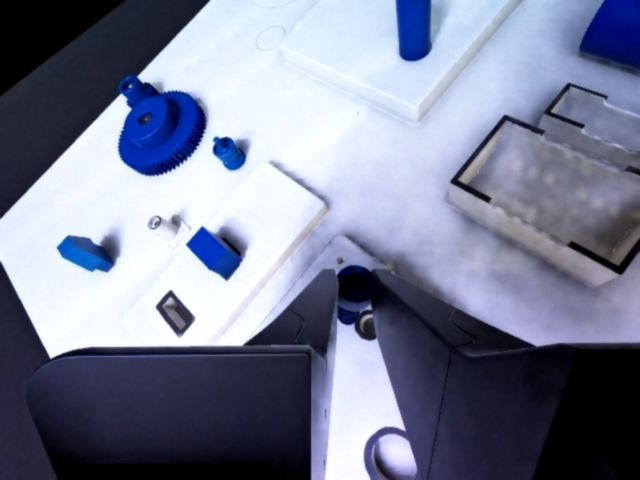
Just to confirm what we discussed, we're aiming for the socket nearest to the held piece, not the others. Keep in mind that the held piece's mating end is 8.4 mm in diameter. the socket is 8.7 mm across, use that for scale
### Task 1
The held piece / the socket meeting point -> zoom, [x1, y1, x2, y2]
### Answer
[280, 250, 390, 360]
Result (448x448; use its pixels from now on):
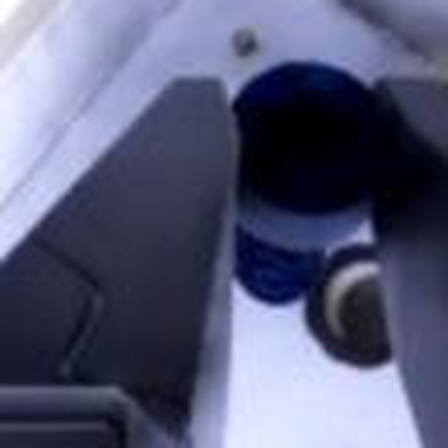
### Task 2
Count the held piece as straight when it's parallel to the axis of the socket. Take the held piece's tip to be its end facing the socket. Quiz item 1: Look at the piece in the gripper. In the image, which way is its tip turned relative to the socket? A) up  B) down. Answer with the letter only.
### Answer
B
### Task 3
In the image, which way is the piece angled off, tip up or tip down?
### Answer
Tip down
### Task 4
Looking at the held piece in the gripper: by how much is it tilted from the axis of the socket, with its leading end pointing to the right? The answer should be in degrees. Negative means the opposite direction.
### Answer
-17
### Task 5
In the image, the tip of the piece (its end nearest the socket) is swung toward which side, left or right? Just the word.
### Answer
left
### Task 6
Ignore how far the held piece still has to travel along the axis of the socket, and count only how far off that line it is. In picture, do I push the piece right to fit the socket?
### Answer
Yes
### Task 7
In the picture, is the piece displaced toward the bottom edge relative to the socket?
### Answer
No
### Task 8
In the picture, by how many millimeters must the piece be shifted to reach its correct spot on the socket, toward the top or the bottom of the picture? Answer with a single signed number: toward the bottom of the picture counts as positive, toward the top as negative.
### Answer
+1.8 mm
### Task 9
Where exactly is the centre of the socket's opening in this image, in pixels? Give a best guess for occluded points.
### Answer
[365, 304]
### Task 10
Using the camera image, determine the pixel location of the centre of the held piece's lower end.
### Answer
[273, 263]
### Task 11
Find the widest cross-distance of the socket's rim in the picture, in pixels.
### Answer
87 px
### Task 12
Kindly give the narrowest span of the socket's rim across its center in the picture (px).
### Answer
84 px
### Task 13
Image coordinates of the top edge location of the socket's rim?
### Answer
[363, 261]
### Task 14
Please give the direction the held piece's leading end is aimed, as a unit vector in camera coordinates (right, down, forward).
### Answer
[-0.01, 0.51, 0.86]
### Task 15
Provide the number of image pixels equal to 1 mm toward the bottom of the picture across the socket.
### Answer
9.9
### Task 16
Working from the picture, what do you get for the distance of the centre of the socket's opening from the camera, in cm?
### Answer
14.7 cm
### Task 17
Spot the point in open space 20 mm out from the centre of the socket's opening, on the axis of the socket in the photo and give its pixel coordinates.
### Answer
[332, 280]
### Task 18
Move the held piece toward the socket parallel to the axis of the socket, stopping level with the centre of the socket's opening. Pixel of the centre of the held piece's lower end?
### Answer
[311, 288]
